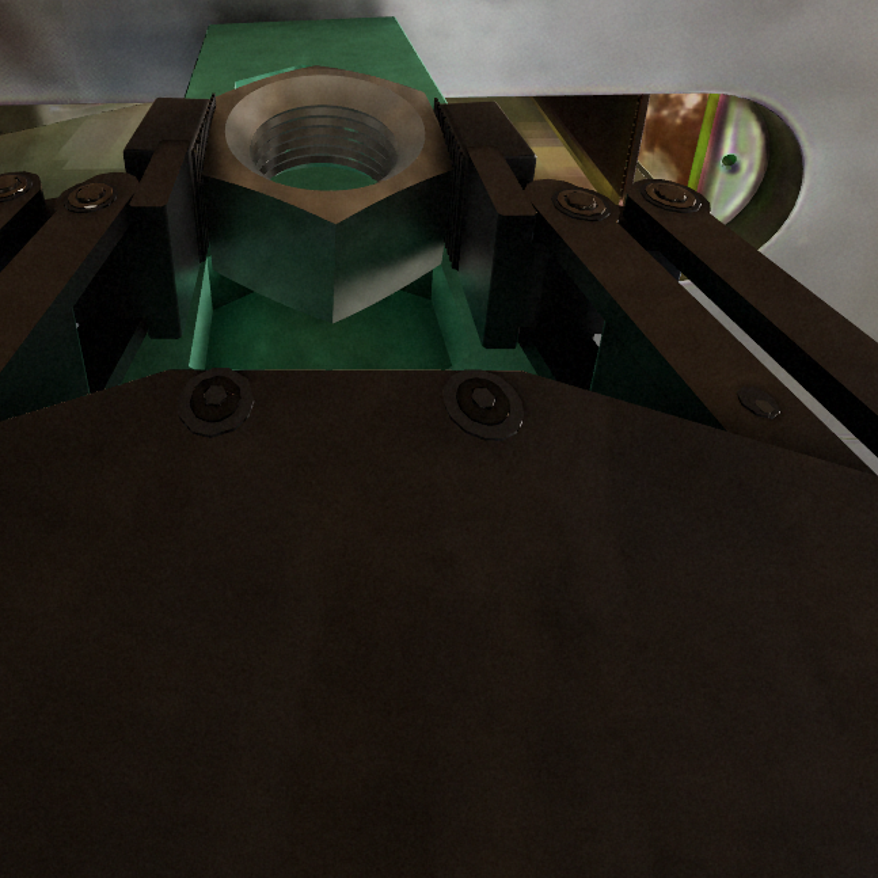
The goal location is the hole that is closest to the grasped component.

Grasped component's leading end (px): (322,223)
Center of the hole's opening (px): (325,299)
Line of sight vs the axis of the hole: 47°
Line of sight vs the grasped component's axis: 46°
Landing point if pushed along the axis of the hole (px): (323,260)
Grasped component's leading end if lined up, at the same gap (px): (324,261)
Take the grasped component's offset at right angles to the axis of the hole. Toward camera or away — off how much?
9 mm away from the camera.
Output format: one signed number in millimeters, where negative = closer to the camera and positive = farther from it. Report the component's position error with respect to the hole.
9
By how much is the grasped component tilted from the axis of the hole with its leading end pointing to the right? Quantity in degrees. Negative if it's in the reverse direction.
-2
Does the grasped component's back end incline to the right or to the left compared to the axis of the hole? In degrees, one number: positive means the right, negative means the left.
2
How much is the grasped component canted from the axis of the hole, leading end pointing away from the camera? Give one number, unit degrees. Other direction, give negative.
7
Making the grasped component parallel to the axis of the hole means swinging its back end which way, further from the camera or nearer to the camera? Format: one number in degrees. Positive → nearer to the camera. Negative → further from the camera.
-7
